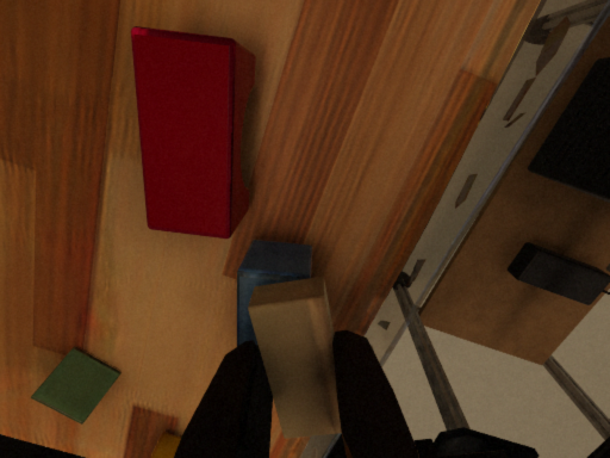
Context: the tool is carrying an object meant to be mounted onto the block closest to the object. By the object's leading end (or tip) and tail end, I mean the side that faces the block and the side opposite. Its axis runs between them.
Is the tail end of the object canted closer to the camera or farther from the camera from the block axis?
Closer
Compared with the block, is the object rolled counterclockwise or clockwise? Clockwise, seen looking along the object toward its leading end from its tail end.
Counterclockwise
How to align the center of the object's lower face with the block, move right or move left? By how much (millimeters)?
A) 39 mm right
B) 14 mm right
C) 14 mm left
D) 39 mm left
C
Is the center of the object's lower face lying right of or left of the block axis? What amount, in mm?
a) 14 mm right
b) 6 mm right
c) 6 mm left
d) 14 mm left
a
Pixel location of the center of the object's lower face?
[304, 348]
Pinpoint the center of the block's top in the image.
[269, 339]
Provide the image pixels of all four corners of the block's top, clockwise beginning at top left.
[235, 271], [311, 278], [298, 396], [235, 389]
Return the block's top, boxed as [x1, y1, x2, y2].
[235, 271, 311, 396]
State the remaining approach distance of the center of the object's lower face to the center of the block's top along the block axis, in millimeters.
4 mm
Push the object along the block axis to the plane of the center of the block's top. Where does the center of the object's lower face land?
[304, 342]
